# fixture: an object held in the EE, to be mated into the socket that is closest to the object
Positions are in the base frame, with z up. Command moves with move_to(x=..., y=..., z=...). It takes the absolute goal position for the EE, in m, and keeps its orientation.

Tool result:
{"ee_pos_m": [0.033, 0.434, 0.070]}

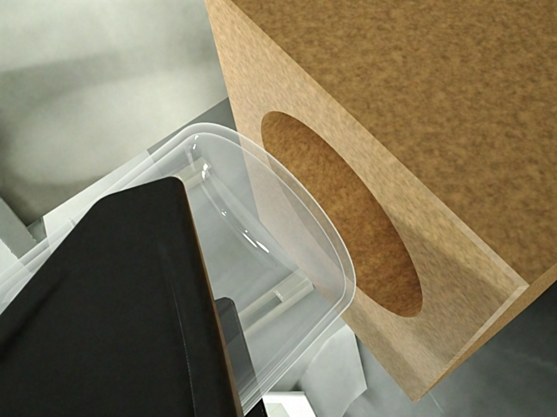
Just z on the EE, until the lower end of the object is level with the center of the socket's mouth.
move_to(x=0.033, y=0.434, z=0.063)
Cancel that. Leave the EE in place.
move_to(x=0.033, y=0.434, z=0.070)
